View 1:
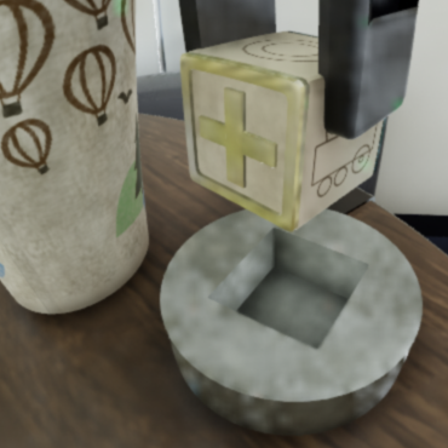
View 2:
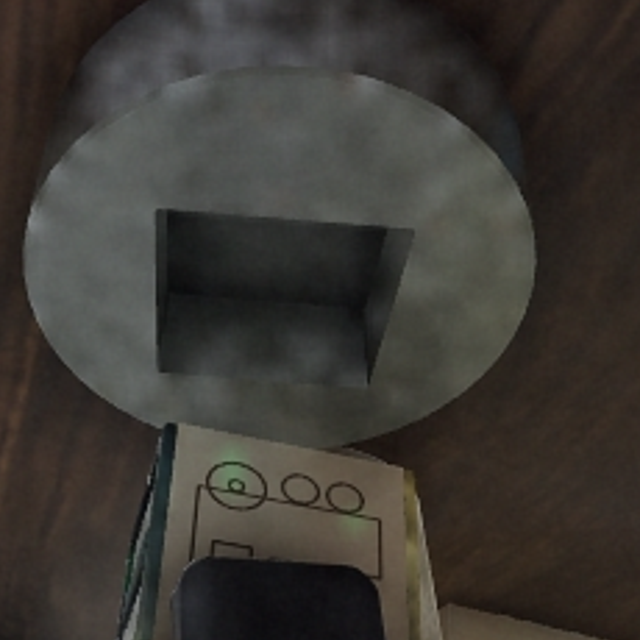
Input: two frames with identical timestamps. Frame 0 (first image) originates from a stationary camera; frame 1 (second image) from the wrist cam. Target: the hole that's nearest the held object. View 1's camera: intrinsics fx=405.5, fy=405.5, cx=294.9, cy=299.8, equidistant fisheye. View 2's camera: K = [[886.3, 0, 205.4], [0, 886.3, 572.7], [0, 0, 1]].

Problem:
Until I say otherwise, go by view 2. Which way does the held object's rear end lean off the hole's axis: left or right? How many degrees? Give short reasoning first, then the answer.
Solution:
Leading end at x=260, y=504
10 mm back along its center line: x=256, y=570
If it were straight, that would be at x=257, y=571
The difference has a component of 0.8 px left
At about 7.8 px/mm, that's 0.8 / 7.8 = 0.1 mm
Its rear end leans asin(0.1 / 10) = 1° that way, so its leading end points right
Answer: 1° left

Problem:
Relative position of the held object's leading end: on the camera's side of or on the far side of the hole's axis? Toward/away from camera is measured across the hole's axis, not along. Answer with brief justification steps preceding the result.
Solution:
View 2: leading end at x=260, y=504, hole at x=272, y=308
View 1: leading end at x=285, y=175, hole at x=292, y=280
Let g be the gap along the axis, d the offset away from view 2's camera, and s the offset to the right in view 2
s ≈ -0.4 mm
In view 2 it looks 25.2 mm out along the axis: 0.72 g + 0.7 d = 25.2
In view 1 it looks -3.0 mm across the axis (right is positive): -0.92 d - 0.38 s = -3.0
Solving: g = 31.7 mm, d = 3.4 mm
Answer: Far side

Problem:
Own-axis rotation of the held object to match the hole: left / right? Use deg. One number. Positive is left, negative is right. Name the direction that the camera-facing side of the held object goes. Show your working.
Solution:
Across its leading end, its midline runs from x=146, y=483 to x=371, y=525
Matched to the hole, that would run from x=144, y=494 to x=377, y=515
So it's rolled about 10° right
Answer: 10

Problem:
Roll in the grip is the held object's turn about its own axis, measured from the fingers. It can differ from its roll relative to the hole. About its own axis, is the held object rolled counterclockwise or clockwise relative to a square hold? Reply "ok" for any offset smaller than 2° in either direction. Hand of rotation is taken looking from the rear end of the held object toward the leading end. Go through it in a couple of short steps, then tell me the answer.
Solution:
Across its leading end, its midline runs from x=146, y=483 to x=371, y=525
Square in the fingers, that would run from x=145, y=483 to x=371, y=525
So it's rolled about 0°
Answer: ok
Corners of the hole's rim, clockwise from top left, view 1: x=273, y=227, x=369, y=264, x=317, y=349, x=207, y=297
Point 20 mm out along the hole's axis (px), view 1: x=295, y=221
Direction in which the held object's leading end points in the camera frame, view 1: [-0.06, 0.66, 0.75]
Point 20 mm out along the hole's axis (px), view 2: x=267, y=418
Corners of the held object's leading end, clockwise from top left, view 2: x=165, y=416, x=416, y=466, x=334, y=573, x=130, y=537
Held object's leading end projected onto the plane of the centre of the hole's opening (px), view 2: x=269, y=324
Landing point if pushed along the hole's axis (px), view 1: x=282, y=275

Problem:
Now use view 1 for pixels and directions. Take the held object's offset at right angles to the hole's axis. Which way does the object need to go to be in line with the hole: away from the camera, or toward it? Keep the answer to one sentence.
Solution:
It needs to go toward the camera.

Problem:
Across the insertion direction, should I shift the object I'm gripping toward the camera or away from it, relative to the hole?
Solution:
I should shift it toward the camera.

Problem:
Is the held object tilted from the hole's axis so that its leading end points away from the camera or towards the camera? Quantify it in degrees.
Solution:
0°
